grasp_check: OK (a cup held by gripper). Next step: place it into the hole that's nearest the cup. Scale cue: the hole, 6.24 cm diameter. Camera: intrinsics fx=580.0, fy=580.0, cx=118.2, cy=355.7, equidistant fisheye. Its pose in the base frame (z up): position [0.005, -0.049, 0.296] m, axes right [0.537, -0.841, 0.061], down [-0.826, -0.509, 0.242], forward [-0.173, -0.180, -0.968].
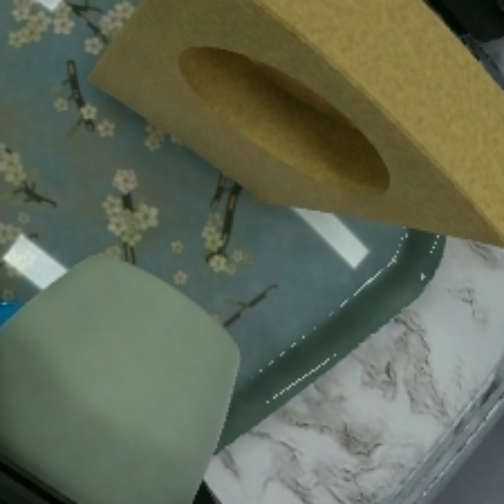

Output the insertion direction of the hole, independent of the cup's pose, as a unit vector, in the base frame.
[1.00, 0.00, 0.00]
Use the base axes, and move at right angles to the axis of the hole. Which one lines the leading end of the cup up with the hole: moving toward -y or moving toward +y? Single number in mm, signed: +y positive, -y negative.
2.2
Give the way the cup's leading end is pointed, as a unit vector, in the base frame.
[0.95, -0.07, -0.30]
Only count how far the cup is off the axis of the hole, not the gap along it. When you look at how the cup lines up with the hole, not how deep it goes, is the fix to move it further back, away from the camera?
No
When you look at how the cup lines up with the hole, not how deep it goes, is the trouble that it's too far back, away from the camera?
Yes
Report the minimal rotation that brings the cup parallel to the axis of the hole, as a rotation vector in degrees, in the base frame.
[0, -17, 4]
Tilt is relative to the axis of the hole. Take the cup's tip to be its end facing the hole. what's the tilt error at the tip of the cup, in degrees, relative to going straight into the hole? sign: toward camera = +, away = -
-18°
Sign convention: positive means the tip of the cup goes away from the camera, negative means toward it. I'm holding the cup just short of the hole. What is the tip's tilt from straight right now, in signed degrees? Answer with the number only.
18
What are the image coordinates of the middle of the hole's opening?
(282, 124)
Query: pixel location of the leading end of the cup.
(162, 309)
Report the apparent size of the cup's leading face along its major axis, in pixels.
185
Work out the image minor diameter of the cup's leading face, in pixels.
46
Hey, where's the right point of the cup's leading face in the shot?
(238, 361)
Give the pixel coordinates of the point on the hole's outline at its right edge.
(381, 194)
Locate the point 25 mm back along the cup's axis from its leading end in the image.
(111, 387)
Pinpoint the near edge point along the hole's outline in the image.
(306, 86)
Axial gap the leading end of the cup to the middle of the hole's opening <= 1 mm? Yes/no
no
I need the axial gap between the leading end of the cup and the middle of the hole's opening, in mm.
57.5
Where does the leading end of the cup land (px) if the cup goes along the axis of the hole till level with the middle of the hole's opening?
(277, 134)
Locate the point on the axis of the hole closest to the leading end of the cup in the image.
(160, 311)
